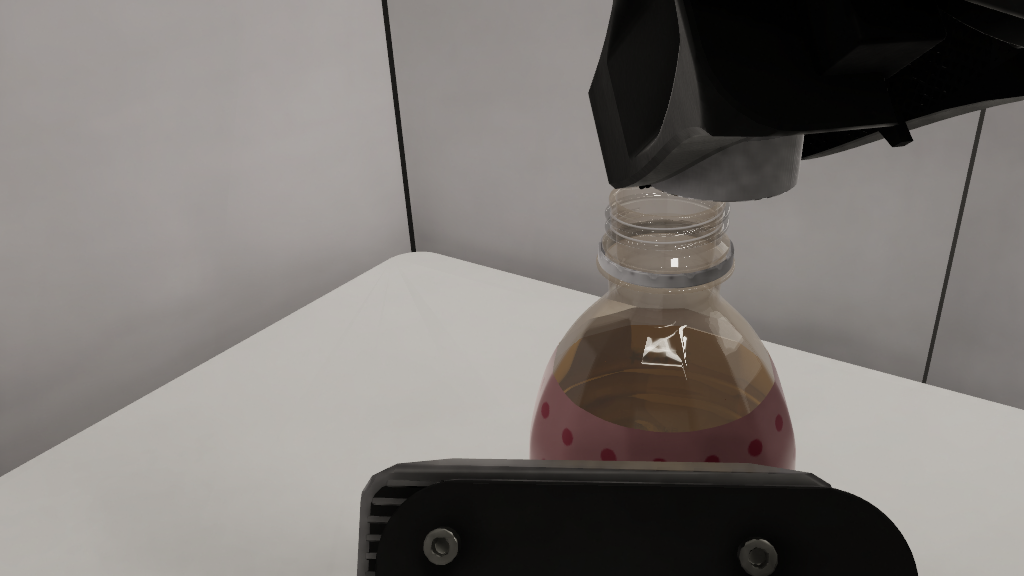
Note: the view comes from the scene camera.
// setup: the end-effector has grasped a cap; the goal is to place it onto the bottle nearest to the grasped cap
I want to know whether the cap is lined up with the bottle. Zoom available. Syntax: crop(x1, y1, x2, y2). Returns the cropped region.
crop(530, 40, 880, 390)
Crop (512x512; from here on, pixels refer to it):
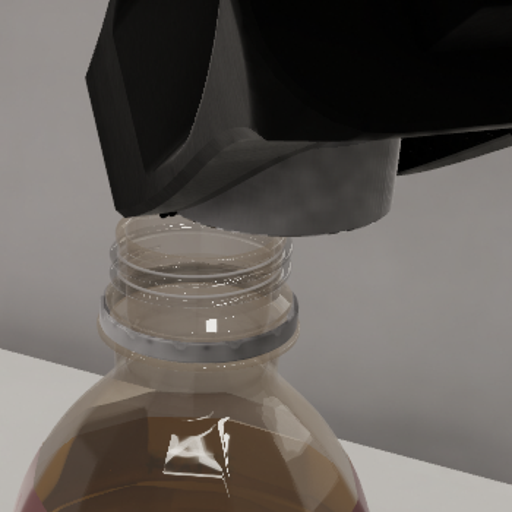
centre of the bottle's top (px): (199, 226)
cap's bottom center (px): (273, 197)
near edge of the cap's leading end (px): (275, 237)
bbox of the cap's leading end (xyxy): [159, 162, 391, 237]
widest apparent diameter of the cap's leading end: 233 px
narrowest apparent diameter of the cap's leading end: 75 px
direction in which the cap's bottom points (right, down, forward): [0.03, 0.89, 0.45]
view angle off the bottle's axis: 69°
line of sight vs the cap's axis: 71°
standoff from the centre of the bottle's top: 9.4 mm
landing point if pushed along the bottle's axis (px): (269, 262)
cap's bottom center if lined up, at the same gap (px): (201, 165)

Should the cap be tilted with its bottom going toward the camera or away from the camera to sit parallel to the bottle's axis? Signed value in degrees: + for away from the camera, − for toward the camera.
1

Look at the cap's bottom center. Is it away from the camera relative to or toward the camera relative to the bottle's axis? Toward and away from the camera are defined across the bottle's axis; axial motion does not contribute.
toward

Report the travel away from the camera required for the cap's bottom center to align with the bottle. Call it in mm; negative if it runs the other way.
12.7
